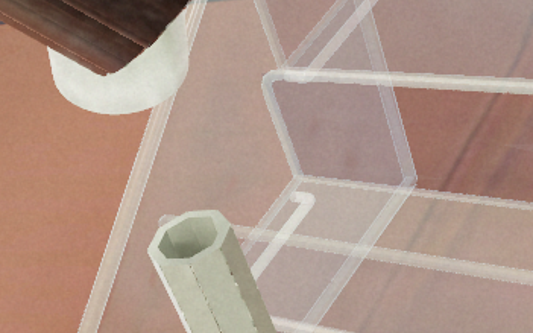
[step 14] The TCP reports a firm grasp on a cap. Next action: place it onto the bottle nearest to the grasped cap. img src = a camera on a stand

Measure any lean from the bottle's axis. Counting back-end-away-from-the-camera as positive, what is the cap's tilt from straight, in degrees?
-18 degrees
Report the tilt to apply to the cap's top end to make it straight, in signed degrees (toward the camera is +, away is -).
-18°
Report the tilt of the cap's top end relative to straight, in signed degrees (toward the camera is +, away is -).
+18°
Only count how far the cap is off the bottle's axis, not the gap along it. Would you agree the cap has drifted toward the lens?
Yes
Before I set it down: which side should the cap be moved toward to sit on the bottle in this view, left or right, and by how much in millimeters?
Left, 1.2 millimeters
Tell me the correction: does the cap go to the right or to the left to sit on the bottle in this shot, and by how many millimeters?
To the left, 1.2 millimeters
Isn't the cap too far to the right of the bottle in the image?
Yes
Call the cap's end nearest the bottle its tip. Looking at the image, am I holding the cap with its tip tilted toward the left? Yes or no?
Yes
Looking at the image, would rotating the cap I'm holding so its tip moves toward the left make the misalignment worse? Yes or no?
Yes
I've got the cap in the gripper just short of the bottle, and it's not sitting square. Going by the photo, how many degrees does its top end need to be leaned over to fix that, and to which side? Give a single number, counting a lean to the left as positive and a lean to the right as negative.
12°
